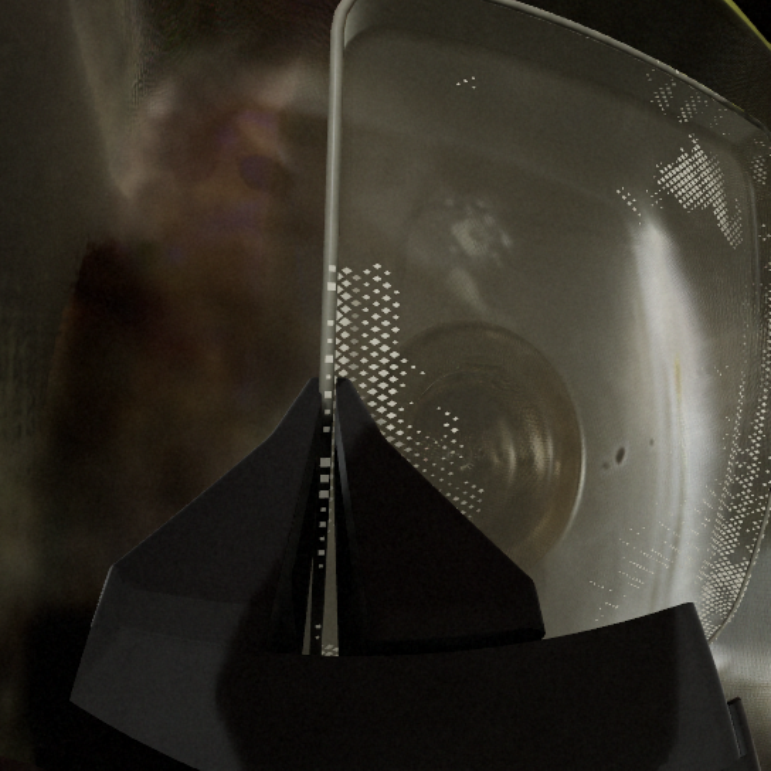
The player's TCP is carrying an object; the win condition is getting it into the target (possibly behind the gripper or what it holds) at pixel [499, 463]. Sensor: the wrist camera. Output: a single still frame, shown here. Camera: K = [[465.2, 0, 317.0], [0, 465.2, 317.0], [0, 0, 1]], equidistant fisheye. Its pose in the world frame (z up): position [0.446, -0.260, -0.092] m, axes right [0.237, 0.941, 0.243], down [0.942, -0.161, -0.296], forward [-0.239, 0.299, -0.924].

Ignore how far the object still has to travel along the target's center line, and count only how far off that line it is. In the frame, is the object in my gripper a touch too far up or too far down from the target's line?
up
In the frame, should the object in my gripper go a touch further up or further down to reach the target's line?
down
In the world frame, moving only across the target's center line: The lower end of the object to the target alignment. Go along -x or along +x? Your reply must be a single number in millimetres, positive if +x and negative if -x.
6.3
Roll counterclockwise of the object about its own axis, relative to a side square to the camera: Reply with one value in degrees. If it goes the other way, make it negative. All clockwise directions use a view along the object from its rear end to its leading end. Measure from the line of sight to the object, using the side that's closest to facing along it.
15
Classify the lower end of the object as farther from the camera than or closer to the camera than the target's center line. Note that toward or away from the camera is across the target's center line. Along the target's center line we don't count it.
Farther
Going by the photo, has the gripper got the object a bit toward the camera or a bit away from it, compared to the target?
A bit away from the camera, 21.3 mm.
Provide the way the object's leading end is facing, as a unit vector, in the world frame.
[-0.29, 0.15, -0.94]
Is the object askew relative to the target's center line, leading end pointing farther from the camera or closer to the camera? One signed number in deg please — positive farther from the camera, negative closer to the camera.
5
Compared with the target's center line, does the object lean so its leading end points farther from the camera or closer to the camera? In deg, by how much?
5° farther
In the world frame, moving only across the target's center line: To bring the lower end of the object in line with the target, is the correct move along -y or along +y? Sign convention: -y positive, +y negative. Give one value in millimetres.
23.4
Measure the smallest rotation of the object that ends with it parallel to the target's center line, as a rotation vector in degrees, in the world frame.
[-9, -17, 0]
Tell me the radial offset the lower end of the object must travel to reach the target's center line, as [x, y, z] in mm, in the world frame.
[6.3, -23.4, 0.0]
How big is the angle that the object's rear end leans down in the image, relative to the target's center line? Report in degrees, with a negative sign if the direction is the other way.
19
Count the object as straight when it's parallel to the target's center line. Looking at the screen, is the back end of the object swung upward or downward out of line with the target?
downward
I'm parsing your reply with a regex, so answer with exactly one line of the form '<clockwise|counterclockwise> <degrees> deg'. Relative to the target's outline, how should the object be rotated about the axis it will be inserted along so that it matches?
clockwise 6 deg
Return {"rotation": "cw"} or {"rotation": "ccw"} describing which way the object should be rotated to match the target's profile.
{"rotation": "cw"}
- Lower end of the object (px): [617, 419]
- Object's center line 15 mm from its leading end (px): [646, 428]
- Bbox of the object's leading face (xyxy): [315, 26, 743, 731]
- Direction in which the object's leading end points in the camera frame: [-0.16, -0.02, 0.99]
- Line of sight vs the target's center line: 36°
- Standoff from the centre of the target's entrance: 49.5 mm
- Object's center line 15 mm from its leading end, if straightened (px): [648, 413]
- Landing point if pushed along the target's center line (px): [534, 433]
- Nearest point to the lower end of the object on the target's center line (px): [582, 457]
